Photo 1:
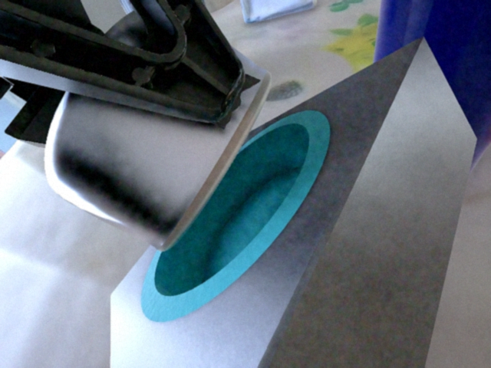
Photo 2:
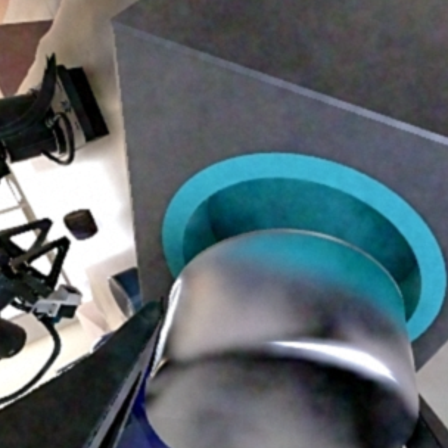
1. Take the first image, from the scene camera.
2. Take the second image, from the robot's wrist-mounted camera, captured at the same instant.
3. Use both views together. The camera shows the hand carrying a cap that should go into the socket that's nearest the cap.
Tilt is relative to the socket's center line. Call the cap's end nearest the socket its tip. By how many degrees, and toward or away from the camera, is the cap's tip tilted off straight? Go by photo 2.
8 degrees, away from the camera.

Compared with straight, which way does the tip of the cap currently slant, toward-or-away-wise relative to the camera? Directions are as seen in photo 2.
Away from the camera
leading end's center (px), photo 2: (286, 322)
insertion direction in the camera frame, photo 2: [0.23, -0.76, 0.61]
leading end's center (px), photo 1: (217, 163)

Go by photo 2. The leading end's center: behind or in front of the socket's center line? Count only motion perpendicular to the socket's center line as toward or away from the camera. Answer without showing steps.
behind

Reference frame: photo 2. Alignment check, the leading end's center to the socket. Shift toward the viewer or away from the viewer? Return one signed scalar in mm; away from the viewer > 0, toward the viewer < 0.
-8.0
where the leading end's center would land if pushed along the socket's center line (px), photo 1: (235, 180)

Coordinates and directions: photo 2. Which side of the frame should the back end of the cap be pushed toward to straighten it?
Left
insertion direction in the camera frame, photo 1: [0.69, 0.65, 0.33]
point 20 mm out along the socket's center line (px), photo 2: (280, 334)
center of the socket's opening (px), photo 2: (296, 283)
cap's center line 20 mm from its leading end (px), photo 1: (167, 133)
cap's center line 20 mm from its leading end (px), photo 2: (283, 375)
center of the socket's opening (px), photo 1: (224, 196)
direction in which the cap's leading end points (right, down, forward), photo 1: [0.83, 0.50, 0.23]
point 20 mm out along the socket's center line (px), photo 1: (181, 159)
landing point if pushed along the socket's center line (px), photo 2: (293, 299)

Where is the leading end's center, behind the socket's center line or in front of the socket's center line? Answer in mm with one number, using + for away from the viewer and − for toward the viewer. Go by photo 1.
3.6

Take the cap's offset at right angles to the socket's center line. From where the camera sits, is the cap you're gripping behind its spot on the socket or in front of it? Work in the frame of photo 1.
Behind

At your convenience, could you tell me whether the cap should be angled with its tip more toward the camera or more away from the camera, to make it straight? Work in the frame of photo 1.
Away

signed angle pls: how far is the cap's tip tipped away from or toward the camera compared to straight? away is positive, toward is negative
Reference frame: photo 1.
-6°
